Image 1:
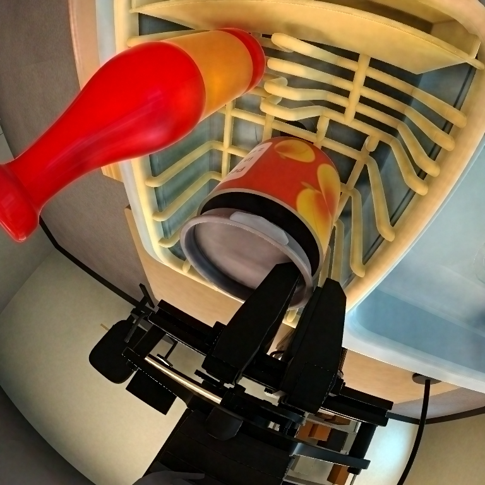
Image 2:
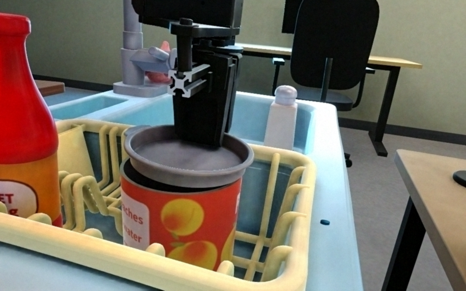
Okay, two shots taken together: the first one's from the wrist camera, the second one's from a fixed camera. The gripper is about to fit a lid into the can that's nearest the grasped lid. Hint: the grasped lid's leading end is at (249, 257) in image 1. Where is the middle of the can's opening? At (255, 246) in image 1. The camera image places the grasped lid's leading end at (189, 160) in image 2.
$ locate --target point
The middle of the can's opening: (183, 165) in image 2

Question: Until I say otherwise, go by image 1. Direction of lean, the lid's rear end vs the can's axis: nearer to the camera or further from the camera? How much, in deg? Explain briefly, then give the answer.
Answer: If it were straight, the lid would be seen about 55° from end-on
It's seen about 59° from end-on
Its rear end leans 59 - 55 = 4° further from the camera, so its leading end points nearer to the camera
Final answer: further, 4°
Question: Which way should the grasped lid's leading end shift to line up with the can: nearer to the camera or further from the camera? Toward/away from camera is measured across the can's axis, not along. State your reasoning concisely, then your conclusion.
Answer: Image 1: leading end at (249, 257), can at (255, 246)
Image 2: leading end at (189, 160), can at (183, 165)
Let g be the gap along the axis, d the offset away from image 1's camera, and s the offset to the right in image 1
s ≈ 0.0 mm
In image 1 it looks 5.7 mm out along the axis: 0.8 g + 0.61 d = 5.7
In image 2 it looks 3.1 mm out along the axis: 0.92 g - 0.22 d + 0.34 s = 3.1
Solving: g = 4.3 mm, d = 3.7 mm
Final answer: nearer
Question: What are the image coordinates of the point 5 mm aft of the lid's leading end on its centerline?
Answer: (245, 265)
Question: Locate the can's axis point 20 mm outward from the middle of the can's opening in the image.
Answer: (236, 279)
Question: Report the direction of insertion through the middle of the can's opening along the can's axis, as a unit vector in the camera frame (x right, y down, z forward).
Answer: [0.43, -0.68, 0.60]
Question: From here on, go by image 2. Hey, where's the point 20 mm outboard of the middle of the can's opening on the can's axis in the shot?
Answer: (184, 129)
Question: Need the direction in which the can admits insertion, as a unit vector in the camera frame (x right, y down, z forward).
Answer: [-0.08, 0.94, 0.34]
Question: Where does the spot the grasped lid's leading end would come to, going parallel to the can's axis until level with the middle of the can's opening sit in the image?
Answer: (189, 167)
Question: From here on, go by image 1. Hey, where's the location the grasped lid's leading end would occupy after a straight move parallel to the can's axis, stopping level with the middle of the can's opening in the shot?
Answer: (253, 250)
